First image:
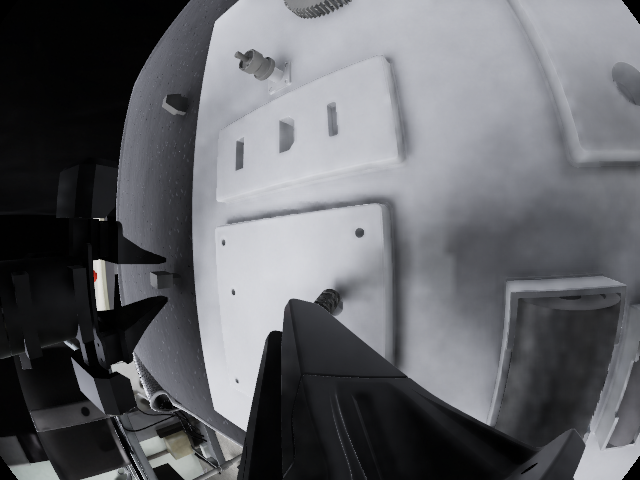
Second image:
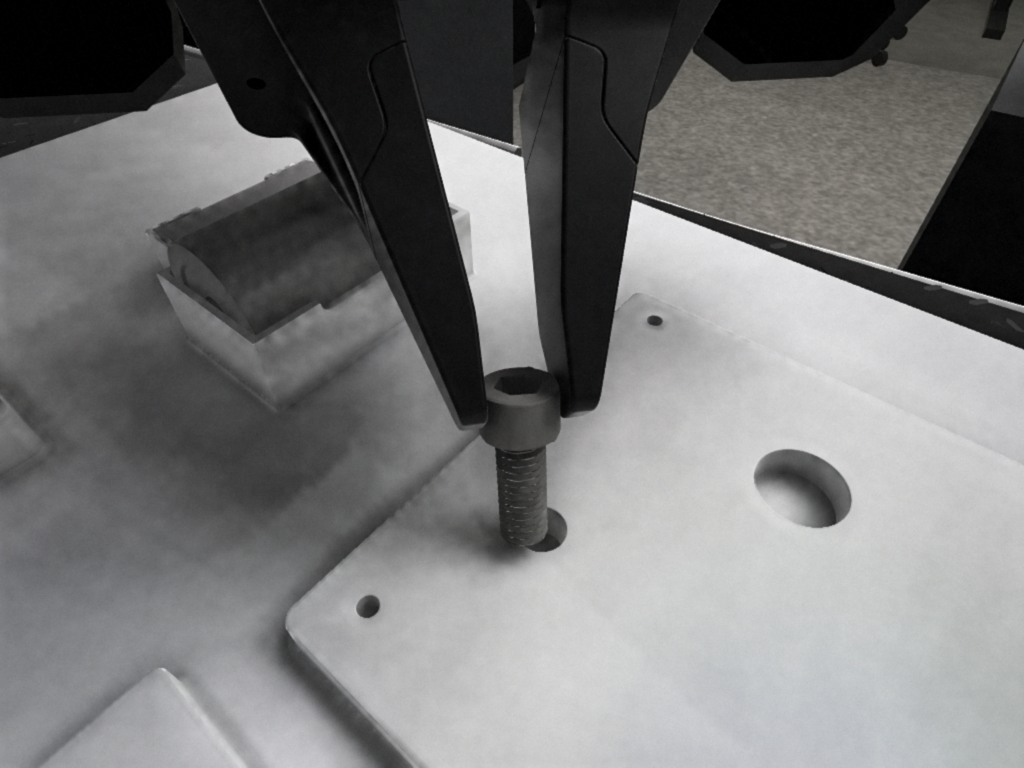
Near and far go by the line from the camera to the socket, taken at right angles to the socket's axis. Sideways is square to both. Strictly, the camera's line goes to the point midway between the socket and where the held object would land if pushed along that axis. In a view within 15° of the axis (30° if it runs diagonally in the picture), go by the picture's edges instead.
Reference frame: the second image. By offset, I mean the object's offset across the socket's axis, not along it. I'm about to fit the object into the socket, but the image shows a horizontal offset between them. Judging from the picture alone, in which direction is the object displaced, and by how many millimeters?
Left, 3.0 mm.

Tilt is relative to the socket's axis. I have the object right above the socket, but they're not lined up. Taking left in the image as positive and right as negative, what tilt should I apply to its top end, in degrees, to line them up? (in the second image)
-3°

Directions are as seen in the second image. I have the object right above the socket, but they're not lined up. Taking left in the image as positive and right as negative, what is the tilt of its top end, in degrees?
3°

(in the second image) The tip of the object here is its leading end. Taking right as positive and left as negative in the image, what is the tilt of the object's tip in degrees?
3°

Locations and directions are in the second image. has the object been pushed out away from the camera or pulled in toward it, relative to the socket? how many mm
pulled in toward the camera, 2.6 mm

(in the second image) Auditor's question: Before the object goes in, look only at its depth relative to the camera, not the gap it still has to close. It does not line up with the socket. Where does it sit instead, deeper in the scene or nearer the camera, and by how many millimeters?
Nearer the camera, 2.6 mm

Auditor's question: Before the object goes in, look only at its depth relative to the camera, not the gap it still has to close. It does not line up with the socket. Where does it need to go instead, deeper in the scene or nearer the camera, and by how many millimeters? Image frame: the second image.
Deeper in the scene, 2.6 mm

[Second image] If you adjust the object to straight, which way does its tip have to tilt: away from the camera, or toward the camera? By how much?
Away from the camera, 20 degrees

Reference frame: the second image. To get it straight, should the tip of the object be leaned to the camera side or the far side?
Lean it 20° to the far side.

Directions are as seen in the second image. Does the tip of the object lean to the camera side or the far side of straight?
It leans to the camera side, by 20°.
